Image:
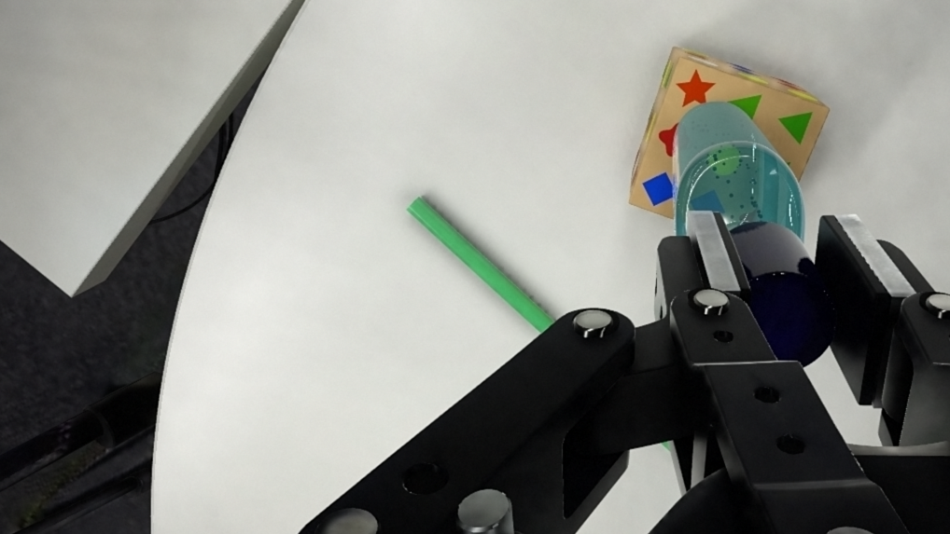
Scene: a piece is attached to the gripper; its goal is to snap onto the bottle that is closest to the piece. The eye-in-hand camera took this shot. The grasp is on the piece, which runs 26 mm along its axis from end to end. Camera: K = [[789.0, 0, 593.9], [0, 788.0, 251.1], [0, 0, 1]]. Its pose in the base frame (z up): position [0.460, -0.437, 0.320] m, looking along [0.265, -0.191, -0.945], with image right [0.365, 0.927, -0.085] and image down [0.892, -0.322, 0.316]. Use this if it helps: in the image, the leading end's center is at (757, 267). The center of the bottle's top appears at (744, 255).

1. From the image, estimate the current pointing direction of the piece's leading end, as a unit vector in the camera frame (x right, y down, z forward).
[0.04, -0.42, 0.91]

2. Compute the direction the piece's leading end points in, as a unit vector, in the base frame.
[-0.12, -0.01, -0.99]

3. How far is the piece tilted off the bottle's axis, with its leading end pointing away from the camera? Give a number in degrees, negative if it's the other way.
-7

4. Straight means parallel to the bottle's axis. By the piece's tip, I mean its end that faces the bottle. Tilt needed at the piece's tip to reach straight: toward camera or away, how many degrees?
Away, 7°

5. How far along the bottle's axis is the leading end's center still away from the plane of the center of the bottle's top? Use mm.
9 mm

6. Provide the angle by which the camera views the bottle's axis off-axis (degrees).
19°

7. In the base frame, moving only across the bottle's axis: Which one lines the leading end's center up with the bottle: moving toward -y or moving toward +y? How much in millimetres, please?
-y, 2 mm

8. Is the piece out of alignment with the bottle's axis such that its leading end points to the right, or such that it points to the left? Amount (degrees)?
left, 1°

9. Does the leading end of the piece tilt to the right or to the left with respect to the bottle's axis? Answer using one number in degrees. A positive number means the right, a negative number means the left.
-1

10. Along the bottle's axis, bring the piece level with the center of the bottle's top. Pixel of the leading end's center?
(752, 253)

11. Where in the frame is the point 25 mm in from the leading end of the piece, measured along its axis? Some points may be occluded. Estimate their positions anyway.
(776, 322)

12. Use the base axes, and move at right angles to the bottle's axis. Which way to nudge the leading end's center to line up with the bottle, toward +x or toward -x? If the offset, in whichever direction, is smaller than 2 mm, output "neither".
neither

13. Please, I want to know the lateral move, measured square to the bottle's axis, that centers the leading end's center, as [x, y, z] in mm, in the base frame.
[-0.2, -2.0, 0.0]
